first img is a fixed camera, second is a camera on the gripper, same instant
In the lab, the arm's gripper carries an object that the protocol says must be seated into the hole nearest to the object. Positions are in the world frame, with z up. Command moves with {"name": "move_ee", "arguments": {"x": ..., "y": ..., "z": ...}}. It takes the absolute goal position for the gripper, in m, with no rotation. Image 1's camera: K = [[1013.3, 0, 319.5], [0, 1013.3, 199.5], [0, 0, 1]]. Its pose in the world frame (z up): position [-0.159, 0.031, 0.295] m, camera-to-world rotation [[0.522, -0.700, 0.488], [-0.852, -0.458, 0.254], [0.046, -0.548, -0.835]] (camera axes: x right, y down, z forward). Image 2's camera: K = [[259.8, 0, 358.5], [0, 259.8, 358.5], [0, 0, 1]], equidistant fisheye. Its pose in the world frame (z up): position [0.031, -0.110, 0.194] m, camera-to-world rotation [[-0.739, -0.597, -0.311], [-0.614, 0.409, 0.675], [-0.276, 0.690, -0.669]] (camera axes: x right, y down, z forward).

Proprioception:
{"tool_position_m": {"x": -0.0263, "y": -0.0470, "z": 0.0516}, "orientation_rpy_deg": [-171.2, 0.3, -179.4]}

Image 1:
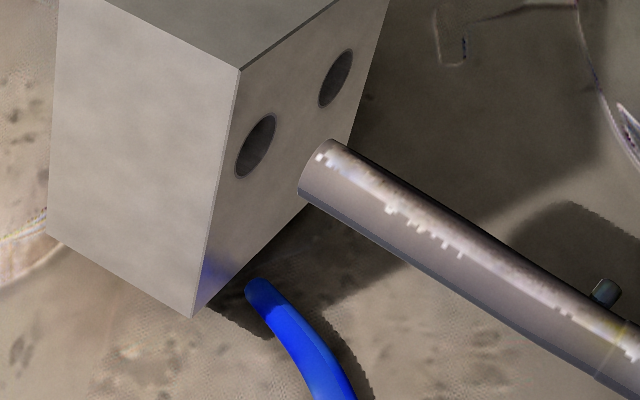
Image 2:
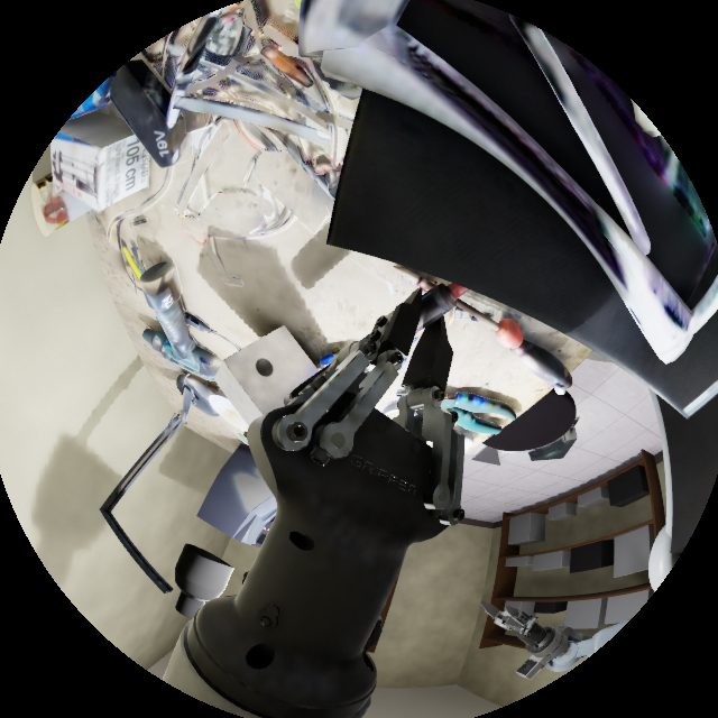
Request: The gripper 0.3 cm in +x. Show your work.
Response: Now at {"x": -0.0263, "y": -0.0470, "z": 0.0516}
Move by {"x": 0.0030, "y": 0.0000, "z": 0.0000}
x: -0.0263 + 0.0030 = -0.0233
y: -0.0470 + 0.0000 = -0.0470
z: 0.0516 + 0.0000 = 0.0516
=> {"name": "move_ee", "arguments": {"x": -0.0233, "y": -0.0470, "z": 0.0516}}
